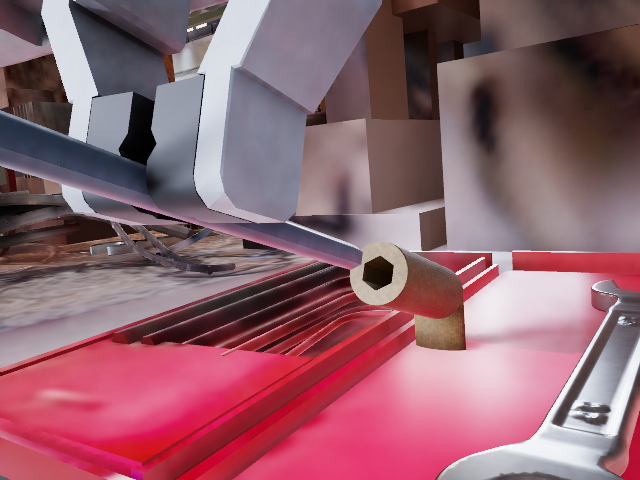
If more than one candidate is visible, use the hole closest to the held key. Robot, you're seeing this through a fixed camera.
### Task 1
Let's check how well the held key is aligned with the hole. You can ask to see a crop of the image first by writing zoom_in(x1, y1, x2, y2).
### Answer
zoom_in(290, 220, 440, 370)
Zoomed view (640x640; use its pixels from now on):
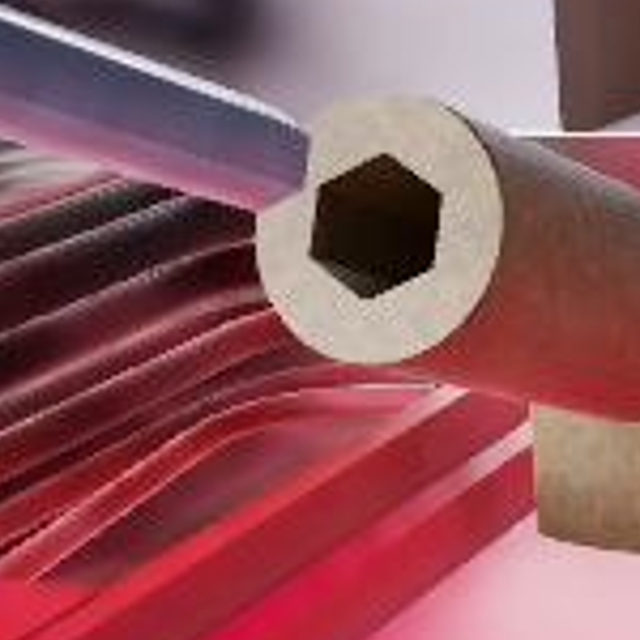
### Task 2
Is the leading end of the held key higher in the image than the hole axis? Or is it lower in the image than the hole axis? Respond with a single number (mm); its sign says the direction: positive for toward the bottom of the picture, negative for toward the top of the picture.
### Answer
-1.7
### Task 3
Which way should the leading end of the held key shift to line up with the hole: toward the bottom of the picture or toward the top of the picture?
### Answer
down
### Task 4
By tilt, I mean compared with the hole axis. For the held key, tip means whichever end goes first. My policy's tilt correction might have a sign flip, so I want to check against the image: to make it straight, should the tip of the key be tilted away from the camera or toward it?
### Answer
The tip should be tilted toward the camera.
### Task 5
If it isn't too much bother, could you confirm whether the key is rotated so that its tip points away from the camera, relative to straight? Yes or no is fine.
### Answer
Yes
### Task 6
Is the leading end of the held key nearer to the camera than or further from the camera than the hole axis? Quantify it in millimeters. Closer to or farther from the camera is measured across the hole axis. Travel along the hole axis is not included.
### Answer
0.6 mm further
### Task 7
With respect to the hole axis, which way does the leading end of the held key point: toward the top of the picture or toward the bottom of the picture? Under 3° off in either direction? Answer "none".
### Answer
none
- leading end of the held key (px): (266,159)
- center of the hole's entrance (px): (374,226)
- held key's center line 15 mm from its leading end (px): (131,113)
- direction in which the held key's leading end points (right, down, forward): [0.52, 0.19, 0.84]
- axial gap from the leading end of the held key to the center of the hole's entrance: 13.9 mm
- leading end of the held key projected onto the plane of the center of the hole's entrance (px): (375,197)
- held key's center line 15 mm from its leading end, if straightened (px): (126,110)
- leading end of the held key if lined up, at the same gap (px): (265,190)
